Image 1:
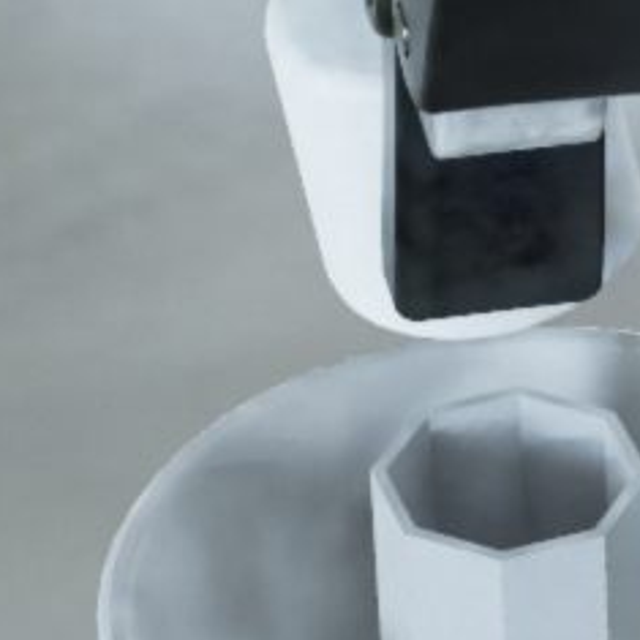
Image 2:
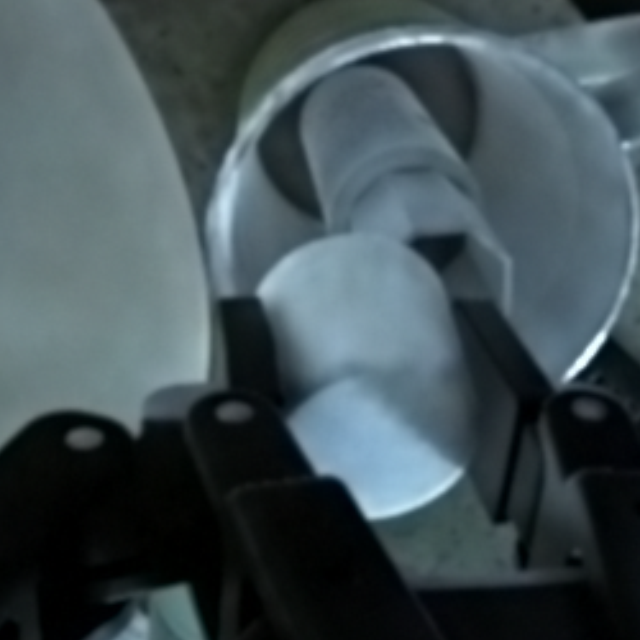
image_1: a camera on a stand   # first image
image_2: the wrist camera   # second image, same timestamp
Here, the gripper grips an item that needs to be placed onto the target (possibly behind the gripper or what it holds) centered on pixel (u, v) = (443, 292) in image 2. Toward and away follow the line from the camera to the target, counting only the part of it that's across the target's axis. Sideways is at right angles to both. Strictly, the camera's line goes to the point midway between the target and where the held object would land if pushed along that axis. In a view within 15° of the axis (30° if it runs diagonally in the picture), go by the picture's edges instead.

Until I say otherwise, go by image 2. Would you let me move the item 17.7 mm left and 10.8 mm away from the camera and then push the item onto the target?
No. That move goes the wrong way. Swing the item's tail end 3° right and 9° towards the camera, pivoting on its leading end. Shift the item 17.7 mm right and 10.8 mm away from the camera. Then guide it straight on.
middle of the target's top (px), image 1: (511, 471)
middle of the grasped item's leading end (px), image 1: (487, 240)
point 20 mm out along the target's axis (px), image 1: (504, 318)
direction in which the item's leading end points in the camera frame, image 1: [0.21, 0.76, 0.61]
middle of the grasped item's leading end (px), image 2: (347, 313)
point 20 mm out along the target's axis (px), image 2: (467, 341)
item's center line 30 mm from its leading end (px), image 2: (372, 429)
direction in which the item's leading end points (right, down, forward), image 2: [0.02, -0.58, 0.81]
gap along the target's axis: 14.6 mm
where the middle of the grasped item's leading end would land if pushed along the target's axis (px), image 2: (337, 279)
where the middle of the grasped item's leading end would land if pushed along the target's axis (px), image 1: (492, 351)
